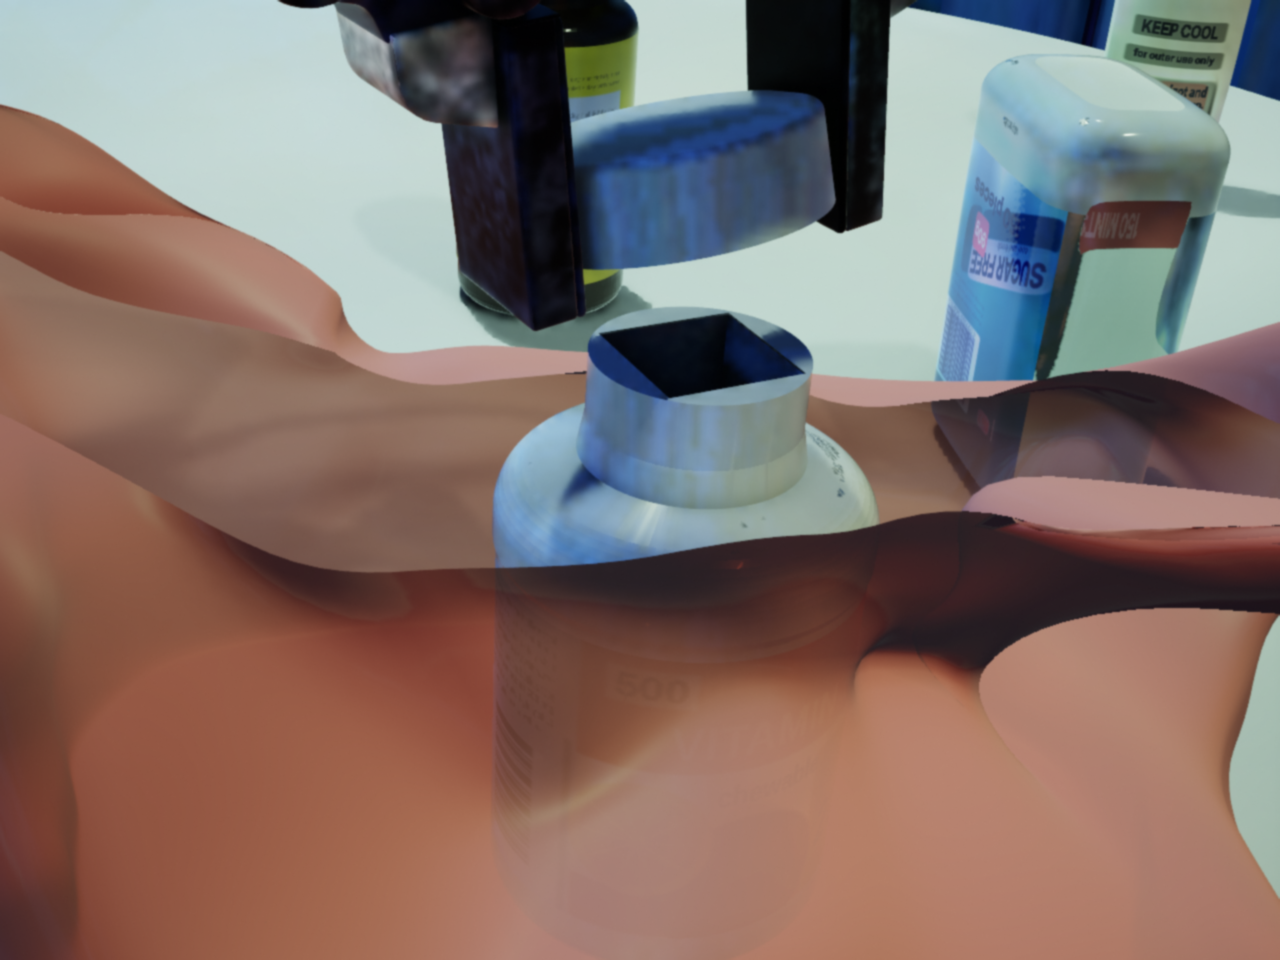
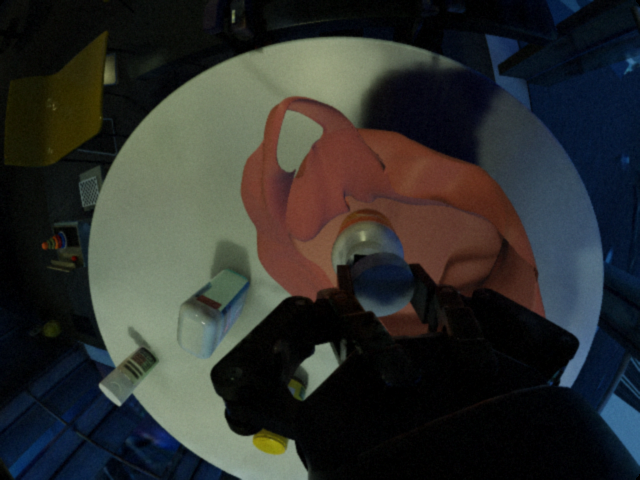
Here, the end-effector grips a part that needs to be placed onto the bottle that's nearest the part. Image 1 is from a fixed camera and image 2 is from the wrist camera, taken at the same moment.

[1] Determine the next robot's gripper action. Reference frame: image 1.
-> Tilt the part's rear end 13° right and 7° to the near side, pivoting on its leading end. Shift the part 0.40 cm right and 0.52 cm to the far side. Then push it straight on.

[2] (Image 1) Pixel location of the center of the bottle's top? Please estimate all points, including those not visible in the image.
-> [700, 352]

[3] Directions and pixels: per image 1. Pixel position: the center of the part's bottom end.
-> [681, 221]

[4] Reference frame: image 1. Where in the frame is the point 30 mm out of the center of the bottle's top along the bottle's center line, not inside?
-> [719, 140]

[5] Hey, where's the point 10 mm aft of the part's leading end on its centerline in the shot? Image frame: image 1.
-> [668, 143]

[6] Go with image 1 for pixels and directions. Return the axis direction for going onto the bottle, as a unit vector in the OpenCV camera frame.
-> [-0.06, 0.86, 0.51]

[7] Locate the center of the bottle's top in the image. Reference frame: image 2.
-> [368, 270]

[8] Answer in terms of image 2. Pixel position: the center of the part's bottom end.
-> [379, 280]

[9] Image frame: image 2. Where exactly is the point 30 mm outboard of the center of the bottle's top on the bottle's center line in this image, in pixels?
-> [369, 289]

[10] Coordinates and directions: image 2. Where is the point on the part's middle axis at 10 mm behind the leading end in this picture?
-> [382, 290]

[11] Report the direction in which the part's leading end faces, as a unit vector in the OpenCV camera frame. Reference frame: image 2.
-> [0.01, -0.48, 0.88]

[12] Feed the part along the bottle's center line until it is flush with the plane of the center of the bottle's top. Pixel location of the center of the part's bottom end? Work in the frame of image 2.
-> [377, 267]

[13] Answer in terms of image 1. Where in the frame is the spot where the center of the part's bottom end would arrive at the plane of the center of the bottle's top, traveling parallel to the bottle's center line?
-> [669, 366]

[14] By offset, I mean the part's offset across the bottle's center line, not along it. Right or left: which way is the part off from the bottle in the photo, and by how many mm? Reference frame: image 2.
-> Right, 6.4 mm

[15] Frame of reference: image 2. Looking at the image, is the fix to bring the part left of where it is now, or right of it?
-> The fix is to bring it left.
